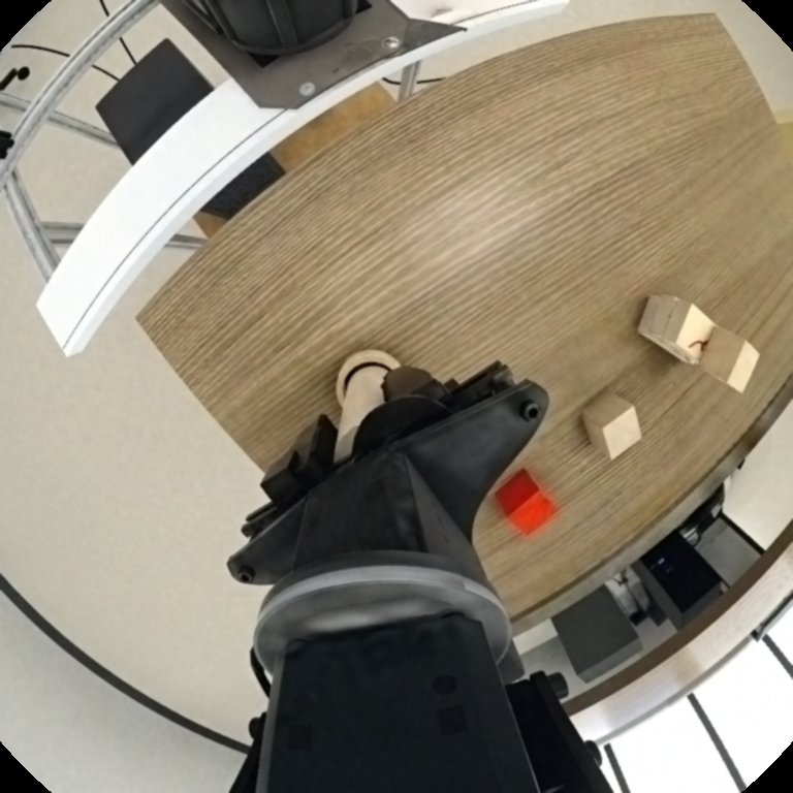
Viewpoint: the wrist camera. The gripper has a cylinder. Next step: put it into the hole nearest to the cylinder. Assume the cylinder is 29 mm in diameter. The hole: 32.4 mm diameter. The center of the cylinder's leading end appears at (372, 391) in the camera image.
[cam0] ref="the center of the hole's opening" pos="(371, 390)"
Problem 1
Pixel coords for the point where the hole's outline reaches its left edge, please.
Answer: (342, 390)

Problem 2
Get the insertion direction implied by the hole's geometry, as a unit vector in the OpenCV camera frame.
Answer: [-0.07, -0.33, 0.94]

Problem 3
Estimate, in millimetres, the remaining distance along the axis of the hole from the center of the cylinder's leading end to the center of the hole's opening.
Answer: 2 mm

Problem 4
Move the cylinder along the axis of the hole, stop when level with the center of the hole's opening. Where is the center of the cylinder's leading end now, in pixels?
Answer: (372, 390)

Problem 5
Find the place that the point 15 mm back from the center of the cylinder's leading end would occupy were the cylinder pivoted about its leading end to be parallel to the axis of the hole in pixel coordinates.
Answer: (373, 400)

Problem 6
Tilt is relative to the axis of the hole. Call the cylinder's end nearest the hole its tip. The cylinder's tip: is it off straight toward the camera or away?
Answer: Away, by 4°.

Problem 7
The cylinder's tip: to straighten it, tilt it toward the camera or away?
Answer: Toward, by 4°.

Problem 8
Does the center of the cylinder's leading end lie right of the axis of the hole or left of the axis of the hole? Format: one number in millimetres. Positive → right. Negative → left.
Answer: 1
